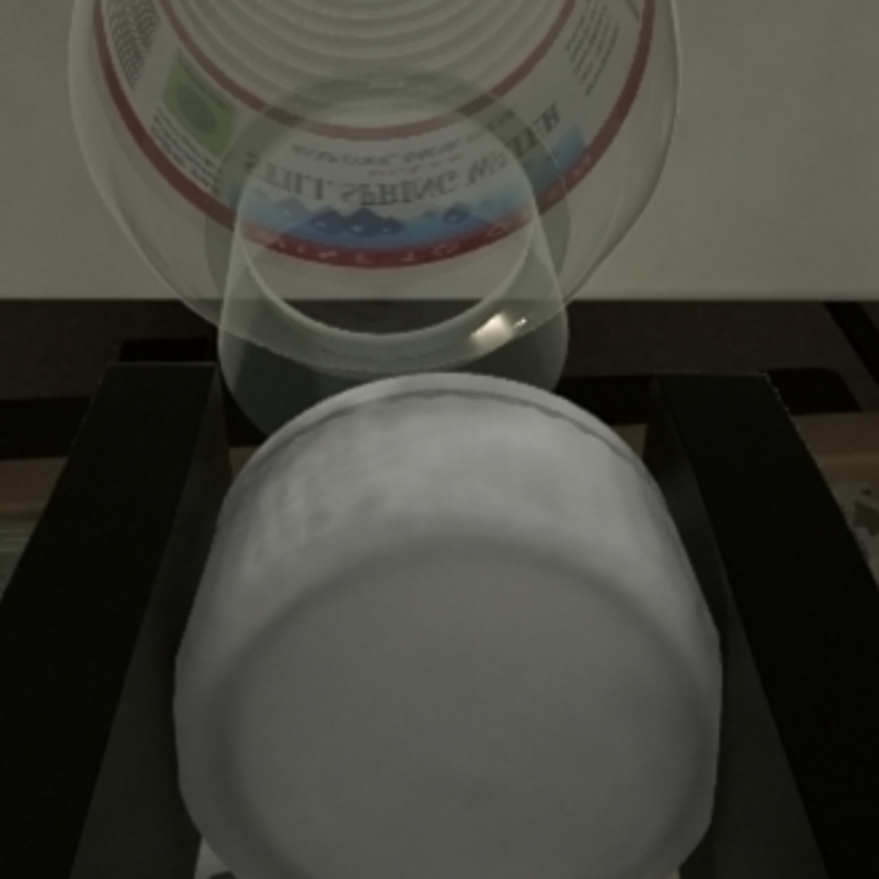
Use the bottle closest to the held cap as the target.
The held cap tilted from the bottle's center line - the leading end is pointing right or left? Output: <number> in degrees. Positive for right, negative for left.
+2

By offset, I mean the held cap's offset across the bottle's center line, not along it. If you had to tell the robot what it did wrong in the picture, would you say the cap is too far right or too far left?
I'd say it's too far right.

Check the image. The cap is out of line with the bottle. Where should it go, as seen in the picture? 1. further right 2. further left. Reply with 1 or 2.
2

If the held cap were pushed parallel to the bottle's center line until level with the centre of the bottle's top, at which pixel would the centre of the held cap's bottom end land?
(416, 301)

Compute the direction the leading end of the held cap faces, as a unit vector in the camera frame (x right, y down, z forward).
[0.02, -0.31, 0.95]

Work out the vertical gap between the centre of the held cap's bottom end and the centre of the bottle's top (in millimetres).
29.0 mm

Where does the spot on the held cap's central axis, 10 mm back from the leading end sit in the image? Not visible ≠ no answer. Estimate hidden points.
(446, 692)

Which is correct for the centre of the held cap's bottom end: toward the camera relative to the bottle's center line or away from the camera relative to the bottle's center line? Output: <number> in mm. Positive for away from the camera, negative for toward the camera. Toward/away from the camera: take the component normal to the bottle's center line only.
+6.0

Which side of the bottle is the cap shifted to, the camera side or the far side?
The far side, 6.0 mm.

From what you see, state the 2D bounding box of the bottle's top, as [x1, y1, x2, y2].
[201, 72, 570, 382]

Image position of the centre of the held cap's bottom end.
(442, 580)

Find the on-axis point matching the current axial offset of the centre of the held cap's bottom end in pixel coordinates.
(404, 515)

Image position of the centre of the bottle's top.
(387, 243)

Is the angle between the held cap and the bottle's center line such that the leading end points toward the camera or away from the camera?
Away

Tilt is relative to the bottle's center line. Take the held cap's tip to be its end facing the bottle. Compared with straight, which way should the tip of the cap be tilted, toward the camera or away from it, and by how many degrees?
Toward the camera, 17°
